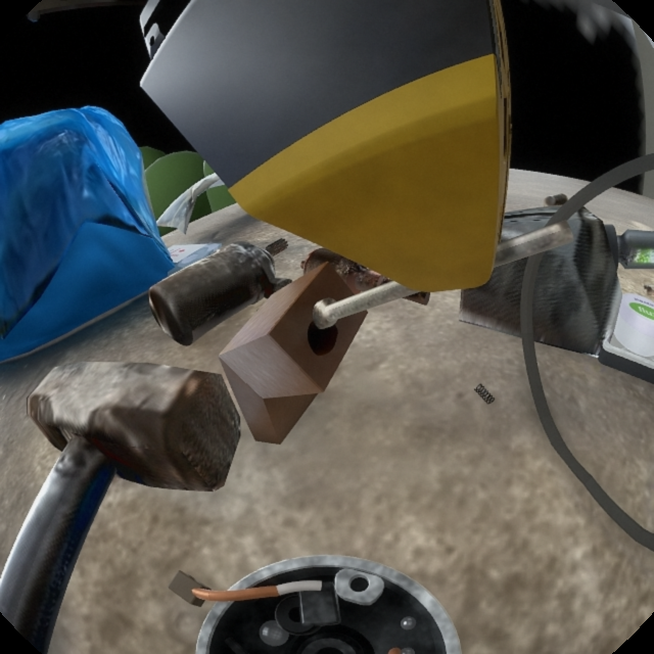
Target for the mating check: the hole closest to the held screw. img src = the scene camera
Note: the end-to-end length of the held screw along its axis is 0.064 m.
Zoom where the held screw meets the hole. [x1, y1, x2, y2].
[250, 240, 440, 430]
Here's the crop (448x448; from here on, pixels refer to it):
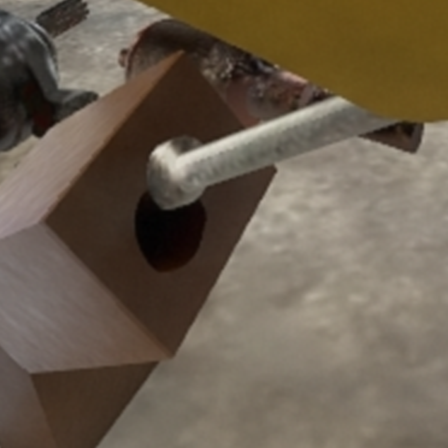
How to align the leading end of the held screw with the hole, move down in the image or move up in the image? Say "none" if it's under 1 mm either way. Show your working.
Leading end at [170, 174], hole at [169, 224]
Gap along the axis ≈ 3.3 mm
Pushed straight in, it lands at [152, 181]
Its miss has a component of 46.2 px up in the image
Scale that way ≈ 8.22 px/mm
Offset = 46.2 / 8.22 = 5.6 mm
Final answer: Down
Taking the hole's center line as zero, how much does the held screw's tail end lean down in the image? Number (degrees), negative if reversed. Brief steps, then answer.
Leading end at [170, 174]
20 mm back along its center line: [301, 127]
If it were straight, that would be at [300, 121]
The difference has a component of 6.8 px down in the image
At about 10.08 px/mm, that's 6.8 / 10.08 = 0.7 mm
Its tail end leans asin(0.7 / 20) = 2° that way, so its leading end points up in the image
Final answer: 2
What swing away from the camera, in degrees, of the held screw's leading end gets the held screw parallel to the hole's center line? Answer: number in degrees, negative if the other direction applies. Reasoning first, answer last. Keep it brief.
If it were straight, the held screw would be seen about 44° from end-on
It's seen about 44° from end-on
Its tail end leans 44 - 44 = 0°
Final answer: 0
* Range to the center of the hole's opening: 8.6 cm
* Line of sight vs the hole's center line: 43°
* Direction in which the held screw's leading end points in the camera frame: [-0.66, 0.20, 0.72]
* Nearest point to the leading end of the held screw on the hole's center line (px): [187, 218]
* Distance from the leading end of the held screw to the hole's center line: 5.6 mm
